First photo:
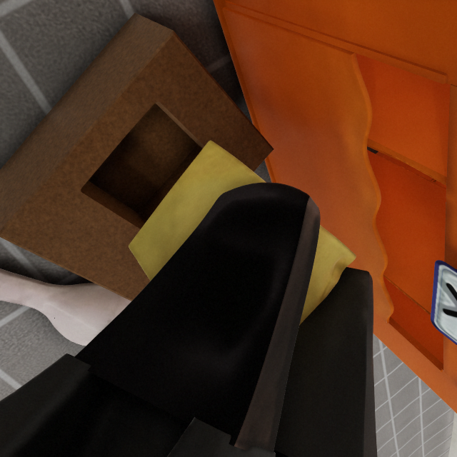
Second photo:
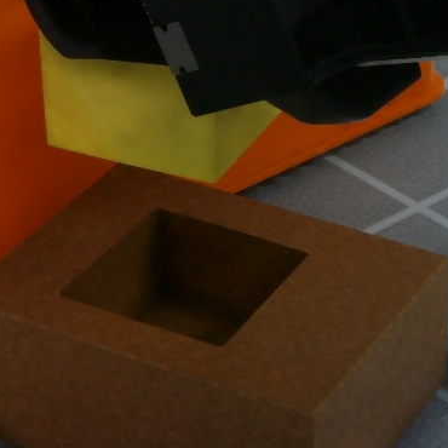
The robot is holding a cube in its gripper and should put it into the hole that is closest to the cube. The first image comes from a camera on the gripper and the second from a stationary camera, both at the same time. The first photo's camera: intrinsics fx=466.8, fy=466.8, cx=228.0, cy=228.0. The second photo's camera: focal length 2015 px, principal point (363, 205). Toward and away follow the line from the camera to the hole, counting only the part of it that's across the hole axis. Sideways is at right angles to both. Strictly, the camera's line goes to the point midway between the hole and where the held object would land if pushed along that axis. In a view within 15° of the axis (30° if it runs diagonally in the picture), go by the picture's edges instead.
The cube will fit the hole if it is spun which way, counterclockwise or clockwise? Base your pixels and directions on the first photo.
clockwise
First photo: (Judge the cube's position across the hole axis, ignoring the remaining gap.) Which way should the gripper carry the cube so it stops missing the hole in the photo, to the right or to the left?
It should carry it to the left.
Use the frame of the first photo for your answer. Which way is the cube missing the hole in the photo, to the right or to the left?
It's missing it to the right.
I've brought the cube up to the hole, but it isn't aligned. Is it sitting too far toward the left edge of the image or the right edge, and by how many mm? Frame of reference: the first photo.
The right edge, 2.1 mm
